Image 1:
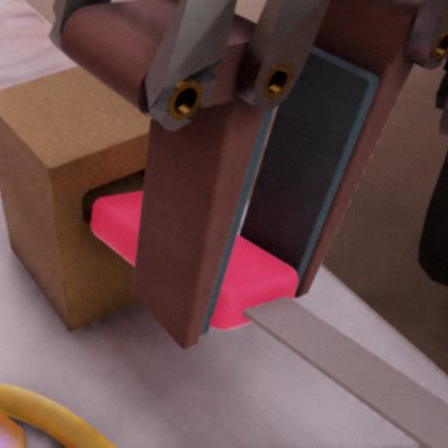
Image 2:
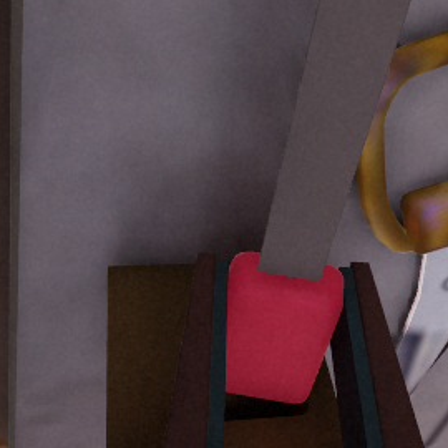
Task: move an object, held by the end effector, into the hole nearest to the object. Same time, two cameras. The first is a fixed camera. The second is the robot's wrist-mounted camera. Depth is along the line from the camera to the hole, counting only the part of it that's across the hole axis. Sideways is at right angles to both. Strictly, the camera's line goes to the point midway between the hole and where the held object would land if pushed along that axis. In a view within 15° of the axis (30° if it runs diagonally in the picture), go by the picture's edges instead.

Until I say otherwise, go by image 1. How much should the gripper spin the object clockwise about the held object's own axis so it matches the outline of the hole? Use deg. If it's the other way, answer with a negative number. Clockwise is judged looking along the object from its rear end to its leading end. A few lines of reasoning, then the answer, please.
Across its leading end, its midline runs from [120, 221] to [124, 191]
Matched to the hole, that would run from [124, 220] to [121, 192]
So it's rolled about 15° clockwise
So: -15
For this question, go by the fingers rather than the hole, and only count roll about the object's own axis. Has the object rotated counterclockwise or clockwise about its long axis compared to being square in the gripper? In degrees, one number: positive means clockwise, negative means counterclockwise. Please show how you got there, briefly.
Across its leading end, its midline runs from [120, 221] to [124, 191]
Square in the fingers, that would run from [122, 221] to [123, 191]
So it's rolled about 6° clockwise
So: 6
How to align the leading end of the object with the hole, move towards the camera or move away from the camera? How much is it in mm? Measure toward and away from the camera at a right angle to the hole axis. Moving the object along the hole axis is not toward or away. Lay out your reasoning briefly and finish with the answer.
Image 1: leading end at [122, 206], hole at [123, 193]
Image 2: leading end at [260, 382], hole at [257, 397]
Let g be the gap along the axis, d the offset away from image 1's camera, and s the offset downward in image 1
s ≈ 3.0 mm
In image 1 it looks 2.6 mm out along the axis: 0.73 g + 0.69 d - 0.01 s = 2.6
In image 2 it looks -0.2 mm across the axis (right is positive): -0.83 d + 0.56 s = -0.2
Solving: g = 1.5 mm, d = 2.3 mm
So: Towards, 2.3 mm
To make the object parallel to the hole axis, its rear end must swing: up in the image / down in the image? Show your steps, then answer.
Leading end at [122, 206]
50 mm back along its center line: [240, 287]
If it were straight, that would be at [230, 312]
The difference has a component of 24.9 px up in the image
At about 4.13 px/mm, that's 24.9 / 4.13 = 6.0 mm
Its rear end leans asin(6.0 / 50) = 7° that way, so its leading end points down in the image
So: Down
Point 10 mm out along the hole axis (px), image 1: [141, 210]
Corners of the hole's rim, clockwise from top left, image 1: [80, 193], [162, 161], [162, 193], [84, 226]
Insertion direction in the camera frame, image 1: [-0.47, -0.50, 0.72]
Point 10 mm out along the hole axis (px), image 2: [262, 377]
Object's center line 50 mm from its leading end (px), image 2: [283, 292]
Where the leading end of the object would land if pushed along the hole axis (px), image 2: [259, 385]
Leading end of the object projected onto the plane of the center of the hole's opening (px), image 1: [120, 204]
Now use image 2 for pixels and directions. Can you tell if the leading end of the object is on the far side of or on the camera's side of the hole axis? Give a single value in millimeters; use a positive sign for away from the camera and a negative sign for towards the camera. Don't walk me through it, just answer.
3.8
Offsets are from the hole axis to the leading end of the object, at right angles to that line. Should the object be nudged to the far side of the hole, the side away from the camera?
No
